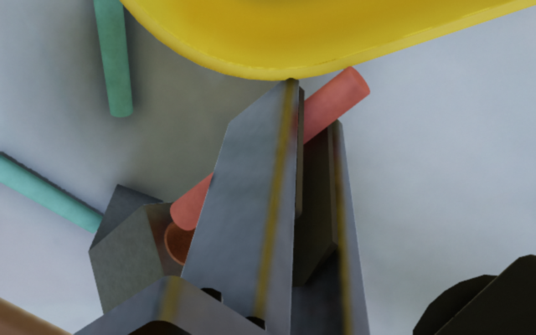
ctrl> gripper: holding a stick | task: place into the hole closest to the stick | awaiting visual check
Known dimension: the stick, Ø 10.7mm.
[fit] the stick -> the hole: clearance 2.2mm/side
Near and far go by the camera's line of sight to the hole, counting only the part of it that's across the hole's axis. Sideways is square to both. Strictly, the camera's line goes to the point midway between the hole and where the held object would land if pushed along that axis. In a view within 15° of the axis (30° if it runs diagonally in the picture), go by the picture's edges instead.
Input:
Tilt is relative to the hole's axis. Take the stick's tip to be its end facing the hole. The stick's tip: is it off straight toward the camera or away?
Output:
Toward, by 14°.
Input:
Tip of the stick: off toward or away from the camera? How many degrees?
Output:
Toward, 14°
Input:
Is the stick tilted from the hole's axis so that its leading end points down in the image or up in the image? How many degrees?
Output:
Down, 1 deg
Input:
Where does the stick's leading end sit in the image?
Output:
(182, 216)
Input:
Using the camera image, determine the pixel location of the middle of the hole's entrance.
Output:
(186, 242)
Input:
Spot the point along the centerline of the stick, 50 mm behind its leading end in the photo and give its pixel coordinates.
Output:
(295, 129)
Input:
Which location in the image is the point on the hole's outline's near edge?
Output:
(171, 253)
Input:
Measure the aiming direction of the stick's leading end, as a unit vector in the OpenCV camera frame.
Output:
[-0.72, 0.54, 0.44]
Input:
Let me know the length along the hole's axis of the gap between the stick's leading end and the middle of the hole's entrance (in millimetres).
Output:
5.7 mm
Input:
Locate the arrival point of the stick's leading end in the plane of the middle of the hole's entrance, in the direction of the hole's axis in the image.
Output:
(173, 223)
